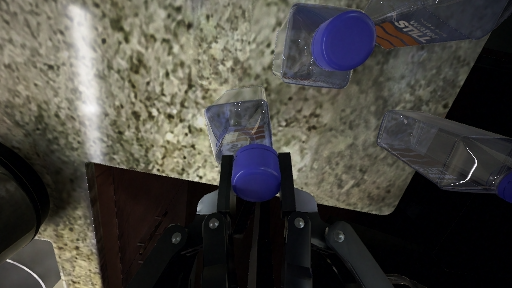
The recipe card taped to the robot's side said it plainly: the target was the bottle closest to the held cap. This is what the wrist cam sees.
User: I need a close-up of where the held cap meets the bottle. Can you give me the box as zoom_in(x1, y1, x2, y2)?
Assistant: zoom_in(190, 100, 330, 240)
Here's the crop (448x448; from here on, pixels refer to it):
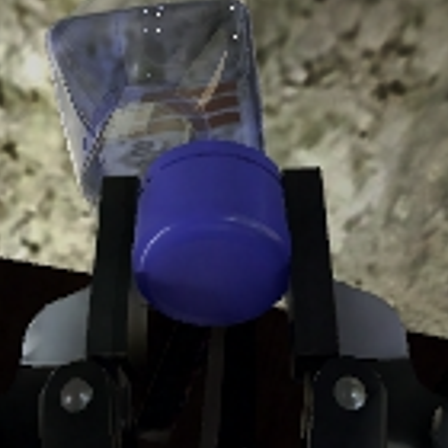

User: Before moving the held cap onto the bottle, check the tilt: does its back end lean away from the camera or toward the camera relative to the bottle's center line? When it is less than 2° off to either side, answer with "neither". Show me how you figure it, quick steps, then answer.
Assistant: Leading end at (213,198)
20 mm back along its center line: (213,270)
If it were straight, that would be at (212,248)
The difference has a component of 24.6 px away from the camera
At about 4.66 px/mm, that's 24.6 / 4.66 = 5.3 mm
Its back end leans asin(5.3 / 20) = 15° that way, so its leading end points toward the camera
Answer: away
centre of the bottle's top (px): (138,185)
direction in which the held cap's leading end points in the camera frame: [0.00, -0.60, 0.80]
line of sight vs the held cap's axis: 42°
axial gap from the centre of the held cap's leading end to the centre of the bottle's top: 4.8 mm
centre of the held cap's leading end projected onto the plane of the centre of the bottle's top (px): (213,188)
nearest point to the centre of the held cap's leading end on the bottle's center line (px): (135,195)
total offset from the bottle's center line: 16.5 mm
